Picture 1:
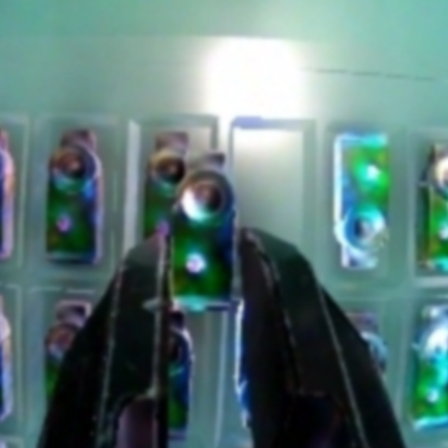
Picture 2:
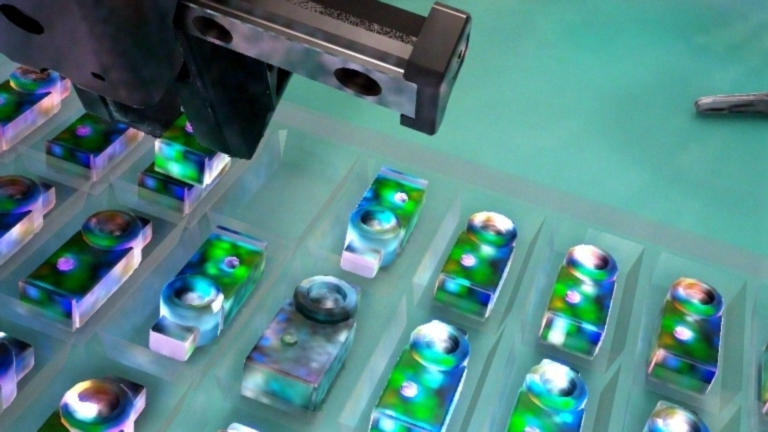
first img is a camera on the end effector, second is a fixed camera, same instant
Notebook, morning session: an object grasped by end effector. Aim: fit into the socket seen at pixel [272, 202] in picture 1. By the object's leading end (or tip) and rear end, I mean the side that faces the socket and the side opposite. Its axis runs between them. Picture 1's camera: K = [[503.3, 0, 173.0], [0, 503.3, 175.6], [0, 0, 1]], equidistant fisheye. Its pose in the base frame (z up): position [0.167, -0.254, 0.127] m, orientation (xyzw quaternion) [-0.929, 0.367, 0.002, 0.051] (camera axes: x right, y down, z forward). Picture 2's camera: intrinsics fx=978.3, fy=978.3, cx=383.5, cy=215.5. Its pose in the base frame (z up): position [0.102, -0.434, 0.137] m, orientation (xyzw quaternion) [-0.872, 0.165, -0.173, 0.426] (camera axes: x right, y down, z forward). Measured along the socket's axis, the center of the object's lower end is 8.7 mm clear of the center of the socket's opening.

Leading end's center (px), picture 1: [202, 227]
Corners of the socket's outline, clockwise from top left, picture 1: [229, 115], [316, 119], [313, 288], [223, 287]
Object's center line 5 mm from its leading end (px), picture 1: [204, 229]
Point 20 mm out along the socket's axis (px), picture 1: [287, 197]
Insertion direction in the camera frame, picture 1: [0.04, 0.09, 0.99]
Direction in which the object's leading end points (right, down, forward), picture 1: [0.00, -0.01, 1.00]
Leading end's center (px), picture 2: [214, 138]
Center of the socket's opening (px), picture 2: [288, 179]
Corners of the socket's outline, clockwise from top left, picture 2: [281, 127], [361, 153], [296, 241], [205, 209]
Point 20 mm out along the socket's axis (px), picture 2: [297, 105]
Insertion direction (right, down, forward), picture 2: [-0.16, 0.80, 0.58]
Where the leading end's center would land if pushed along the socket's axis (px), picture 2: [211, 171]
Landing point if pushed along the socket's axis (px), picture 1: [201, 227]
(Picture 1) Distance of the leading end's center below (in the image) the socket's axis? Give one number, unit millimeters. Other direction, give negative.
+5.7
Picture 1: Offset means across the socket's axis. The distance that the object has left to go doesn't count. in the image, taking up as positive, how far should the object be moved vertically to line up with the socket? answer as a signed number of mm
+5.7 mm
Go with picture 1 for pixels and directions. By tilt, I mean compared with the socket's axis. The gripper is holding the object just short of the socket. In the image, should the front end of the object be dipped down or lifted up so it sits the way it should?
down
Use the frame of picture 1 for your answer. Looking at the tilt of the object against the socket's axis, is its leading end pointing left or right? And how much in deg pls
2.6° left
